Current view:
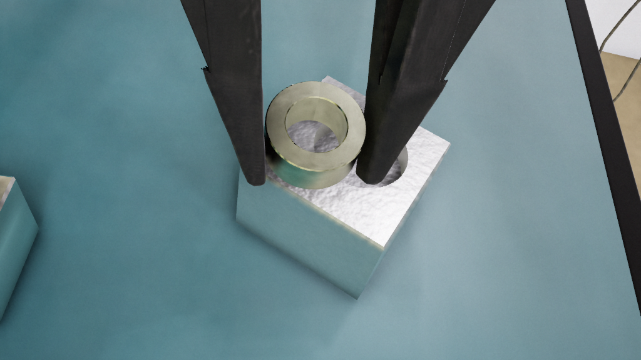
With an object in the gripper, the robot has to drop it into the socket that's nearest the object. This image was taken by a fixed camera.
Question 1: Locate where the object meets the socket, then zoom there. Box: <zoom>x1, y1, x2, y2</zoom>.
<zoom>180, 0, 500, 320</zoom>
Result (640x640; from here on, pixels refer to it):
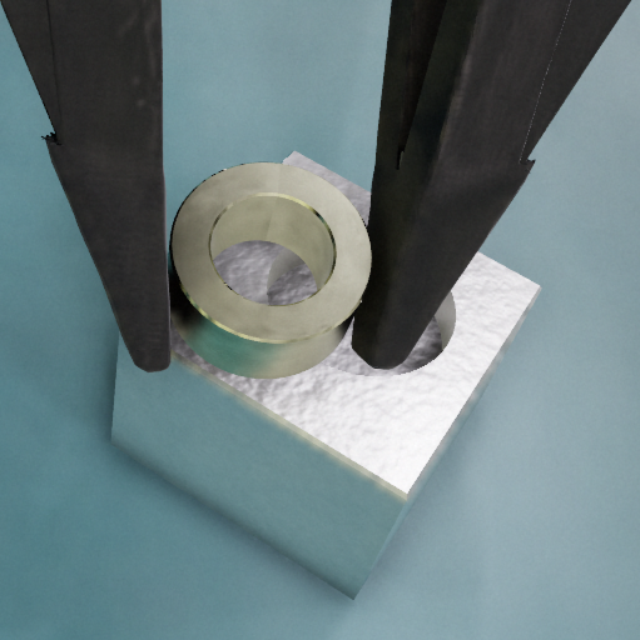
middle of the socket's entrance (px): (362, 297)
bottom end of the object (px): (260, 291)
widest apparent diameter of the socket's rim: 194 px
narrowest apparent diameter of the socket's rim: 143 px
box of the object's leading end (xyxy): [165, 209, 353, 379]
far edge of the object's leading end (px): (286, 214)
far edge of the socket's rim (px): (379, 232)
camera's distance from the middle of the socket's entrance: 15.2 cm
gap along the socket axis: 6 mm
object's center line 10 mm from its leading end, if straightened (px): (272, 240)
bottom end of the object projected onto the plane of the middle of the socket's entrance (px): (254, 319)
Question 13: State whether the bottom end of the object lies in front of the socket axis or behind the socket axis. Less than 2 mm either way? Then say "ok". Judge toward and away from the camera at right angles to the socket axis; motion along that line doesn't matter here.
in front
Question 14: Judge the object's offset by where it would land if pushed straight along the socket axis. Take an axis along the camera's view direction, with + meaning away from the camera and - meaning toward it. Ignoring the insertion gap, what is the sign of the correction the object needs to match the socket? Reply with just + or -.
+
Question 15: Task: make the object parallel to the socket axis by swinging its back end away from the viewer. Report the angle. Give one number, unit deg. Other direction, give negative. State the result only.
14
